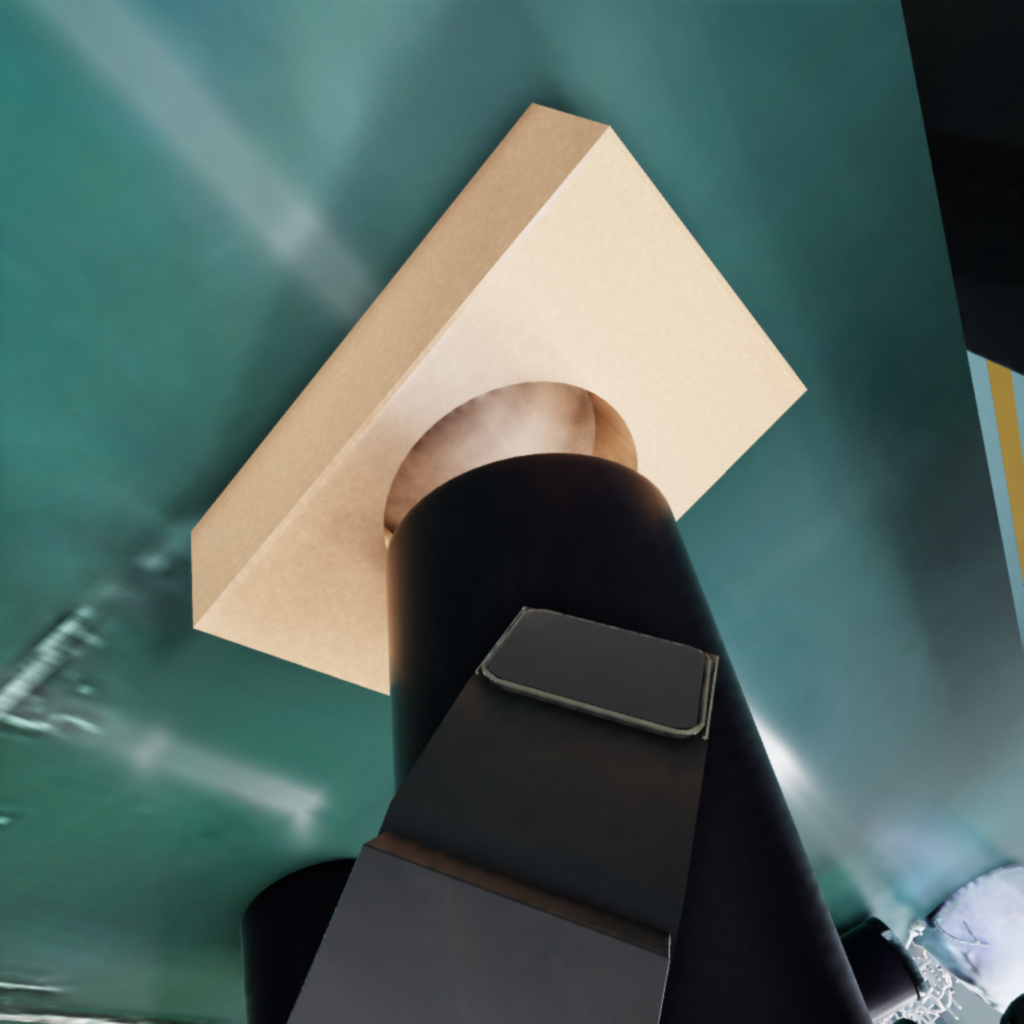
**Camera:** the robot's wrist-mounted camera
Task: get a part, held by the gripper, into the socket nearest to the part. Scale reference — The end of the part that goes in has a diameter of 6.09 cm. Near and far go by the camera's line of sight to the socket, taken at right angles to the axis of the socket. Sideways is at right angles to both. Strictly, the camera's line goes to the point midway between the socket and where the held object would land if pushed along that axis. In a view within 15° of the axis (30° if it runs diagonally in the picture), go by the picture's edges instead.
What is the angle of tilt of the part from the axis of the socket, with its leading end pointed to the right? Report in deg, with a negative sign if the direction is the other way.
16

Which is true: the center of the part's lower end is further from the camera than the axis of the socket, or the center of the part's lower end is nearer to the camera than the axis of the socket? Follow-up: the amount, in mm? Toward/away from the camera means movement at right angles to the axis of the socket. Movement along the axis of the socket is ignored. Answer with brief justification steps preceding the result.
Leading end at [531, 555], socket at [517, 507]
Gap along the axis ≈ 17.3 mm
Pushed straight in, it lands at [502, 510]
Its miss has a component of 5.4 px nearer to the camera
Scale that way ≈ 3.29 px/mm
Offset = 5.4 / 3.29 = 1.6 mm
=> 1.6 mm nearer

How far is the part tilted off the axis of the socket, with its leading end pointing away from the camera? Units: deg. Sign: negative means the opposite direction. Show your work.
Leading end at [531, 555]
10 mm back along its center line: [539, 594]
If it were straight, that would be at [549, 584]
The difference has a component of 3.8 px further from the camera
At about 3.37 px/mm, that's 3.8 / 3.37 = 1.1 mm
Its back end leans asin(1.1 / 10) = 6° that way, so its leading end points nearer to the camera
=> -6

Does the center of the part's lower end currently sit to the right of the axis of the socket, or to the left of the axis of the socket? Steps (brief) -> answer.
Leading end at [531, 555], socket at [517, 507]
Gap along the axis ≈ 17.3 mm
Pushed straight in, it lands at [502, 510]
Its miss has a component of 14.4 px to the left
Scale that way ≈ 4.33 px/mm
Offset = 14.4 / 4.33 = 3.3 mm
=> left

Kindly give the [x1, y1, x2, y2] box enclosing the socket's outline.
[383, 381, 637, 610]

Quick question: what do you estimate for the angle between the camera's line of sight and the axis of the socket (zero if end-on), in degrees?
41

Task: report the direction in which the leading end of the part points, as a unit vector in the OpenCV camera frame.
[-0.15, -0.75, 0.65]
